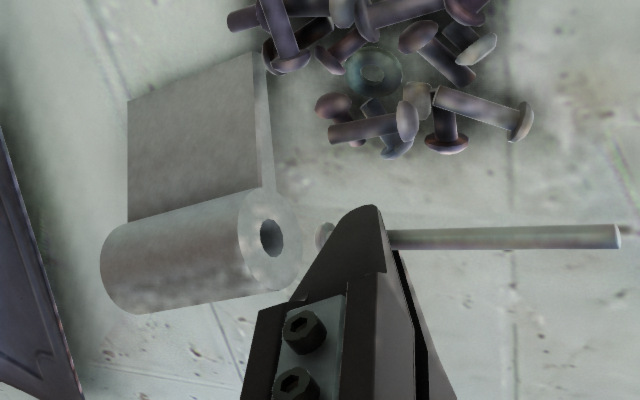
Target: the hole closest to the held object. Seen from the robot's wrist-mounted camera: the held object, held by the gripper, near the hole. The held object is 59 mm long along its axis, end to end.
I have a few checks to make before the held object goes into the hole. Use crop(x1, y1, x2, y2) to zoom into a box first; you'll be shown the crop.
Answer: crop(220, 50, 530, 360)
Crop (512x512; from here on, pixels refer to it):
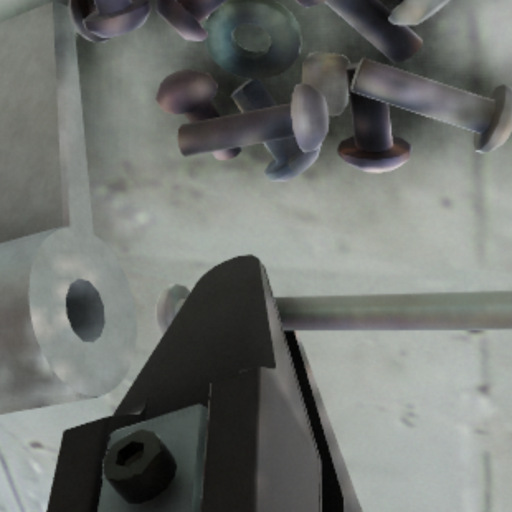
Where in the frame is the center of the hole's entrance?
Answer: (85, 310)
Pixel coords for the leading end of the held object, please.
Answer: (165, 312)
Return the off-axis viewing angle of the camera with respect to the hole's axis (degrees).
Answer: 53°
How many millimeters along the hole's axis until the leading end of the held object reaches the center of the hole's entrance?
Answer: 13.8 mm
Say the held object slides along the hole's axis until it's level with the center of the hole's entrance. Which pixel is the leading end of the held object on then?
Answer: (76, 331)
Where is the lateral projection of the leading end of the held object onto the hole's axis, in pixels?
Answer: (173, 290)
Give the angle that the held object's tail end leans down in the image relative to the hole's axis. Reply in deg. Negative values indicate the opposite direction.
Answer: 8
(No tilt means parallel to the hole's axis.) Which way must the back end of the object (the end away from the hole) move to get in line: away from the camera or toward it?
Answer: Away from the camera
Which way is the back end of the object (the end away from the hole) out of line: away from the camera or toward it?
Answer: Toward it
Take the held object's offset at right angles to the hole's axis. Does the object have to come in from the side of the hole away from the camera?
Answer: No
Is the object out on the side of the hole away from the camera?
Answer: No
